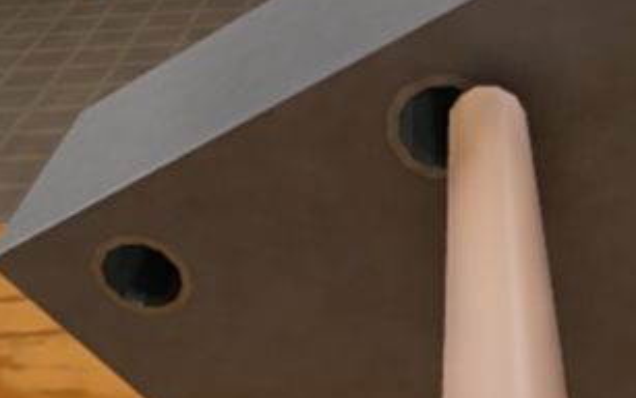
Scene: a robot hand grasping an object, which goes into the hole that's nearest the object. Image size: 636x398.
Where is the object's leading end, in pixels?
(487, 120)
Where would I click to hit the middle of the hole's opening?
(443, 128)
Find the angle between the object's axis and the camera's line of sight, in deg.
28
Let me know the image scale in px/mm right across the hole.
8.5
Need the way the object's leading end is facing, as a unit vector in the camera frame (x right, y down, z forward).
[0.09, -0.49, 0.87]
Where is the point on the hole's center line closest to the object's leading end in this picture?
(444, 141)
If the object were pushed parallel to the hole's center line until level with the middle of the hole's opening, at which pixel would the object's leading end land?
(485, 107)
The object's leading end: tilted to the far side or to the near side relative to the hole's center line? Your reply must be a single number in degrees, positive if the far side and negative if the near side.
+4
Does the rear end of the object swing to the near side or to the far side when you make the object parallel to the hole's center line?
Far side
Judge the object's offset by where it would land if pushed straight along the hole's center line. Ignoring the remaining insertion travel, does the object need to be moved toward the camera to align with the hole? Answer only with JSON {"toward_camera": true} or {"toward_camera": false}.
{"toward_camera": false}
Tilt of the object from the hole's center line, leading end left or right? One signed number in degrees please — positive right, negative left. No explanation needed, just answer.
+3
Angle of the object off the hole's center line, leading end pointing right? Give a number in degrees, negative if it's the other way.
+3
